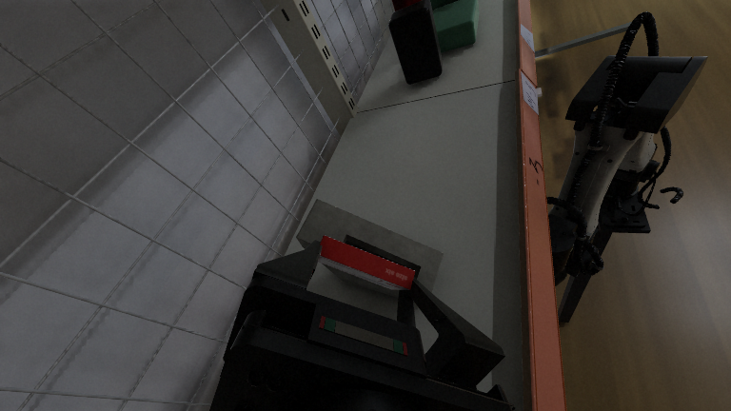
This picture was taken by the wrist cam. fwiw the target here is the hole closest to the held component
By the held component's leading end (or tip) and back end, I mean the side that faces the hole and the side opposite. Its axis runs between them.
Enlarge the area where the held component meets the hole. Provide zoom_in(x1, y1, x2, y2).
zoom_in(240, 150, 480, 390)
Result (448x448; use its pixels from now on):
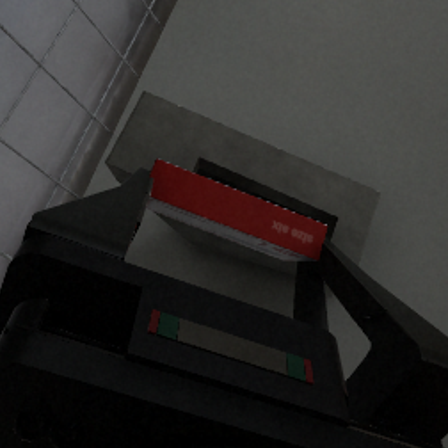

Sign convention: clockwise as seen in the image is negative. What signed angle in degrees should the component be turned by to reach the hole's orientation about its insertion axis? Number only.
-4

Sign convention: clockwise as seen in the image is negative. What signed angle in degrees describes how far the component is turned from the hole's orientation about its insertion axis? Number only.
4

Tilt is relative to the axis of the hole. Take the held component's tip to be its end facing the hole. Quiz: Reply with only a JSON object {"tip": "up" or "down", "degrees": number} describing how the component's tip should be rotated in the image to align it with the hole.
{"tip": "down", "degrees": 4}

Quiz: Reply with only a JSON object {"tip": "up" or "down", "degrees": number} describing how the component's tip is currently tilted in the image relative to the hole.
{"tip": "up", "degrees": 4}

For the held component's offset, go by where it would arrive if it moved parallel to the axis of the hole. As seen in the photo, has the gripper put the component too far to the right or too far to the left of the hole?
It has put it too far to the left.

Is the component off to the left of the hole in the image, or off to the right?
It's off to the left.

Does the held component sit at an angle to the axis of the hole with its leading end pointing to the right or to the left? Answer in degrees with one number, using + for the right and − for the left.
-10

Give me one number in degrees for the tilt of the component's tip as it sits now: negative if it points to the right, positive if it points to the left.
+10°

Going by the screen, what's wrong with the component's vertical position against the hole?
It's low

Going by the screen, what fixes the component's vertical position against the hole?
Bring it higher
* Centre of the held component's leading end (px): (216, 217)
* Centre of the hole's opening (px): (262, 201)
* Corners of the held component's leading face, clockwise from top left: (147, 174), (292, 230), (283, 260), (135, 204)
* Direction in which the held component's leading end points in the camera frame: [-0.25, 0.28, 0.93]
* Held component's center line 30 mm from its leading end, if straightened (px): (219, 205)
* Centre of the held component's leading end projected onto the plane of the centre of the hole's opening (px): (215, 220)
